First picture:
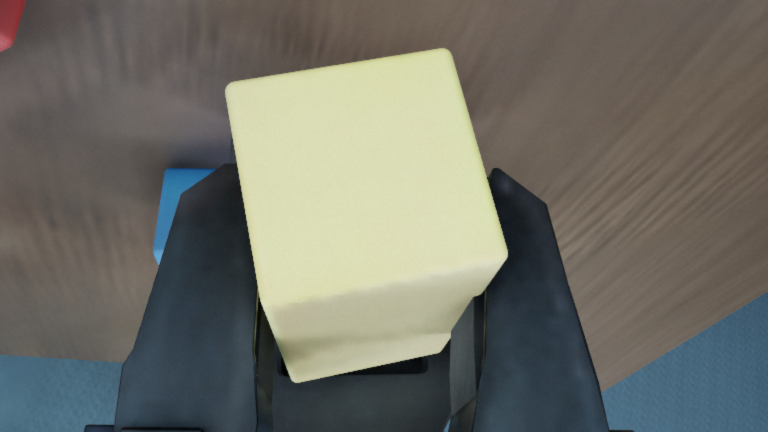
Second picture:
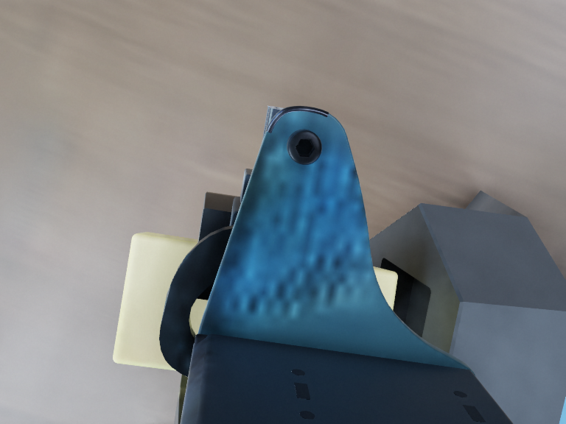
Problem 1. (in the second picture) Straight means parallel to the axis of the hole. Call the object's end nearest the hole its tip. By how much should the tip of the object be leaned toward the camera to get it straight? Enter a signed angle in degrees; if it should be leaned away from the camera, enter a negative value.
-8°

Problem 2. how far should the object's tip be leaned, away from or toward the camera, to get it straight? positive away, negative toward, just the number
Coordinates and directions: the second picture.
+8°

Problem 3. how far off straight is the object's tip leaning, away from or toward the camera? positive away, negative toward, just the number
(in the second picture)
-8°

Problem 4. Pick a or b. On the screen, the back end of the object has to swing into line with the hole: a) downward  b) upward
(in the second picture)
a
